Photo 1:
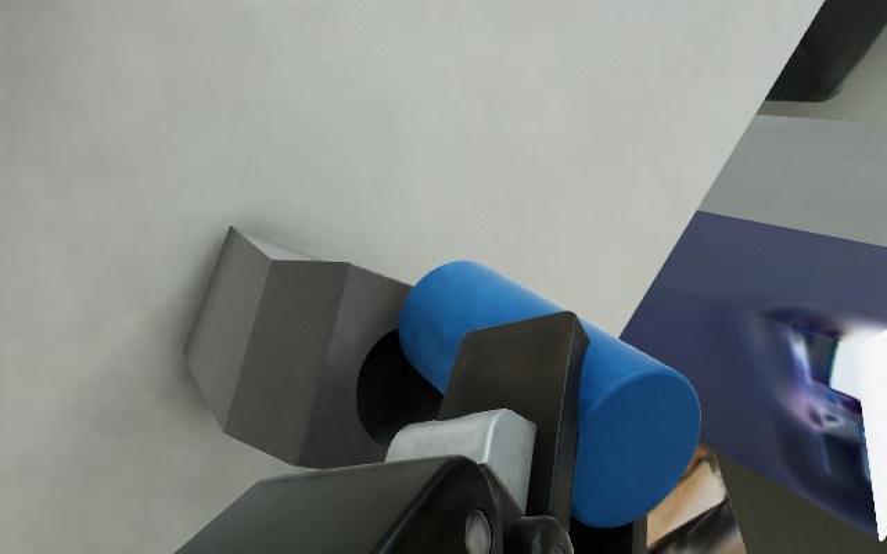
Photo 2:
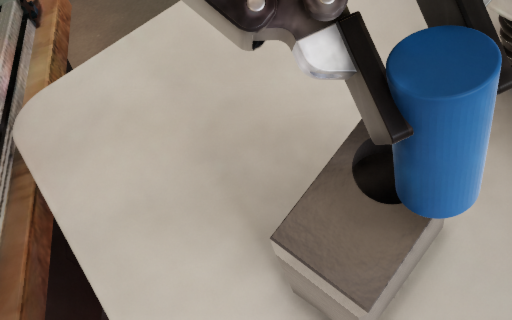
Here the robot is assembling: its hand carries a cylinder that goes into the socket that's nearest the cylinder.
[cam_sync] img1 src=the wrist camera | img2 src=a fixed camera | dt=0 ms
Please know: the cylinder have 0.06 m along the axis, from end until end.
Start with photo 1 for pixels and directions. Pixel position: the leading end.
x=454, y=319

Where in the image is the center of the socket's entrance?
x=409, y=388

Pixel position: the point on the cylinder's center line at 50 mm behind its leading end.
x=596, y=421

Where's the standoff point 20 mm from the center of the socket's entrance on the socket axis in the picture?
x=467, y=402

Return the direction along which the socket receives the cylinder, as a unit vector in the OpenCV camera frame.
[-0.66, -0.03, 0.75]

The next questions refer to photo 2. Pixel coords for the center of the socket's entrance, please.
x=390, y=167

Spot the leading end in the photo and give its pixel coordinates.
x=436, y=185

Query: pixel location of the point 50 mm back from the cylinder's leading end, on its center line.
x=440, y=86

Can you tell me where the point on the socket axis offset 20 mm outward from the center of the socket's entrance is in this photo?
x=399, y=147

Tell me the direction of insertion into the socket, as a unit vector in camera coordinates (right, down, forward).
[0.11, 0.37, 0.92]

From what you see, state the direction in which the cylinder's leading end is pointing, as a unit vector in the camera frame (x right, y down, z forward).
[0.28, 0.60, 0.75]

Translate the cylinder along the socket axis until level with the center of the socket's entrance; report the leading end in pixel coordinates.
x=430, y=192

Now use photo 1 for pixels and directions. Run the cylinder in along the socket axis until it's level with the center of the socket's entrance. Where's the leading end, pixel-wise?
x=427, y=316

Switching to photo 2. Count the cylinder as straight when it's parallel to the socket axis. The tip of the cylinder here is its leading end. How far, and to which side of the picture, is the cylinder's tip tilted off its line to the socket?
10° to the right

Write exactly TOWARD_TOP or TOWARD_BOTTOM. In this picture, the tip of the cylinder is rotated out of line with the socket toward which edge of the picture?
TOWARD_BOTTOM

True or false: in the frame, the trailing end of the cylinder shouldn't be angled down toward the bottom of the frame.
False

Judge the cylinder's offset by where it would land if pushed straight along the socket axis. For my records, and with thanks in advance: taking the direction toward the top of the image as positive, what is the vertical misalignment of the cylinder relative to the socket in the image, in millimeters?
-11.0 mm

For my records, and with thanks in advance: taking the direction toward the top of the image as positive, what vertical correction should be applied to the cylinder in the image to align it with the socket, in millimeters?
+11.0 mm

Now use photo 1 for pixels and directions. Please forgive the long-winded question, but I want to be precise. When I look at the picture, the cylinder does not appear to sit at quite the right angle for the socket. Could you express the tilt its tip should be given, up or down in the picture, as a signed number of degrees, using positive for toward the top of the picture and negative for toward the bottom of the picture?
-18°
